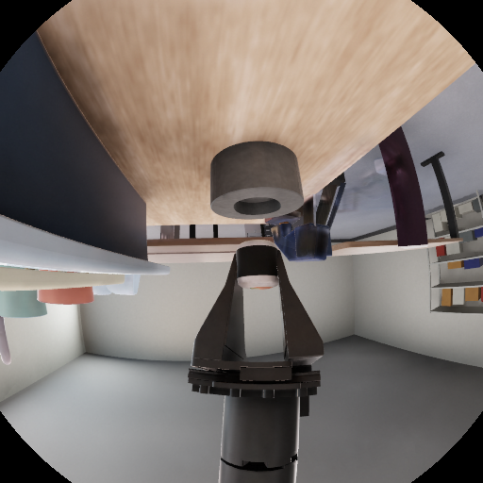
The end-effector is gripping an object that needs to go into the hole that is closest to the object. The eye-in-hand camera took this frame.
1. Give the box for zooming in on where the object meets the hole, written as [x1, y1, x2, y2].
[190, 160, 350, 320]
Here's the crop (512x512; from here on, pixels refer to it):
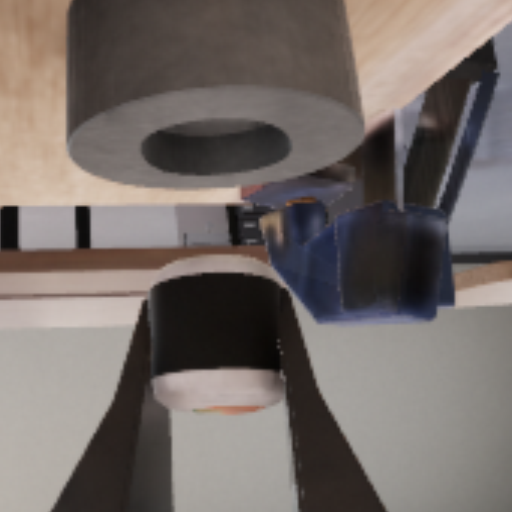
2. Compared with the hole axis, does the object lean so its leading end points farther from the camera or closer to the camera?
farther
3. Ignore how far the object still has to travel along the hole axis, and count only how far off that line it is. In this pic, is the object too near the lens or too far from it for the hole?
Too far
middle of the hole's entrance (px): x=216, y=150
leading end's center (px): x=216, y=269
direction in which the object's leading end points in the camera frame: [-0.02, -0.94, 0.33]
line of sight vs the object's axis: 71°
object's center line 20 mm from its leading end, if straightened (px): x=221, y=351
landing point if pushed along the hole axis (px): x=209, y=165
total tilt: 10°
